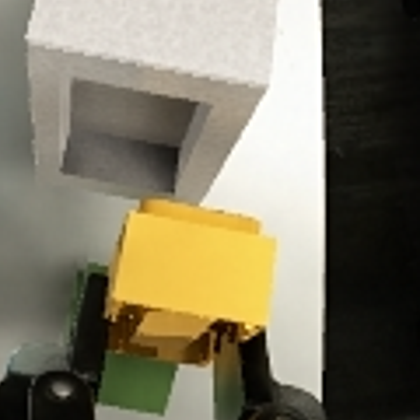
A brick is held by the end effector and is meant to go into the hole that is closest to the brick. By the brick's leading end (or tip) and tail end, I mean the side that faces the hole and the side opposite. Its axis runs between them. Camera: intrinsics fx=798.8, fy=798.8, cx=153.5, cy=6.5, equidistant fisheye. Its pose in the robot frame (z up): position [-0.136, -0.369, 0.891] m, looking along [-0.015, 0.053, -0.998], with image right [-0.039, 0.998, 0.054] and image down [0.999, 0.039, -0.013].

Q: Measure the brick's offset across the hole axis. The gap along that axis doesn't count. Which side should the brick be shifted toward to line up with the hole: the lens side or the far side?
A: the lens side

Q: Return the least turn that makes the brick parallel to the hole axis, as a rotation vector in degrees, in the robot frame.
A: [0, 3, 1]

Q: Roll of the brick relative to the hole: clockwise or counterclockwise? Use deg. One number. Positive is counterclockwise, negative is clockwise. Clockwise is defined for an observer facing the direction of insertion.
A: -1

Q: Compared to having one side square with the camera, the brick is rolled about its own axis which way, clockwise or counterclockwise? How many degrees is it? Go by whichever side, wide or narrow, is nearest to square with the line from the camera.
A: clockwise, 7 degrees

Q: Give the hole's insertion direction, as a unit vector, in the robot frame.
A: [-0.86, 0.15, -0.49]

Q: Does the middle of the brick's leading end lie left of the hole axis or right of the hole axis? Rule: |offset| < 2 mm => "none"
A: right

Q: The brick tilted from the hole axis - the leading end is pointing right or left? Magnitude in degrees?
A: 0 degrees

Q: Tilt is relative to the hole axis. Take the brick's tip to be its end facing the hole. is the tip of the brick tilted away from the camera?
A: yes

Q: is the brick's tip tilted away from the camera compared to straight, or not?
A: yes

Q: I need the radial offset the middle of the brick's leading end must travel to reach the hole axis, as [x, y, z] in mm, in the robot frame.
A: [-7.0, -17.5, 6.8]

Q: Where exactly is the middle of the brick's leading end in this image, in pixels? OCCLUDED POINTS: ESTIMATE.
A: (181, 245)

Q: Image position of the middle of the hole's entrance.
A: (125, 144)

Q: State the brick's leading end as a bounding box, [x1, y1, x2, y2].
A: [116, 195, 265, 282]

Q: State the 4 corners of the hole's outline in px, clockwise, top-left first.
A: (59, 75), (213, 104), (173, 194), (59, 172)

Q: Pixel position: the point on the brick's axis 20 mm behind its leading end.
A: (168, 324)

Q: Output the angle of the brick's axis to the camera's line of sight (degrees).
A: 72 degrees

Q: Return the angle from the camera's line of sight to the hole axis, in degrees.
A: 69 degrees

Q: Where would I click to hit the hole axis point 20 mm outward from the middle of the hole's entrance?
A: (110, 222)

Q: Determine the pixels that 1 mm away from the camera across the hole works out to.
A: 1.5

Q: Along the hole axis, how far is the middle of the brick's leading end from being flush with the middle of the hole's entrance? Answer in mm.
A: 20.3 mm

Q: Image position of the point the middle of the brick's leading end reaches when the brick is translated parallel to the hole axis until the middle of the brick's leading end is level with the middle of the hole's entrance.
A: (192, 169)
